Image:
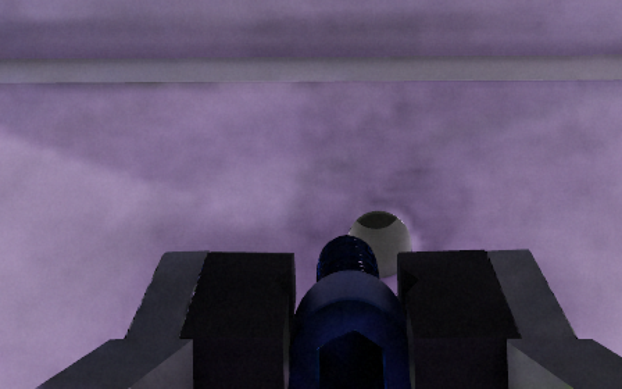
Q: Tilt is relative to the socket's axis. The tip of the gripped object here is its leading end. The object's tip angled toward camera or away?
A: away
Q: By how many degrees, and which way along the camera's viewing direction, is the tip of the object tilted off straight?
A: 9° away from the camera
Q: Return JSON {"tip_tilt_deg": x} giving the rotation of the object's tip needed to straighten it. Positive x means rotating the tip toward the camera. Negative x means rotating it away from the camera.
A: {"tip_tilt_deg": 9}
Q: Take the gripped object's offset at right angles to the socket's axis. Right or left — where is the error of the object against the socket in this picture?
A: Left
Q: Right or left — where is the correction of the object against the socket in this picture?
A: Right
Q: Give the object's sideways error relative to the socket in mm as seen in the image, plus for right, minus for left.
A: -4.6 mm
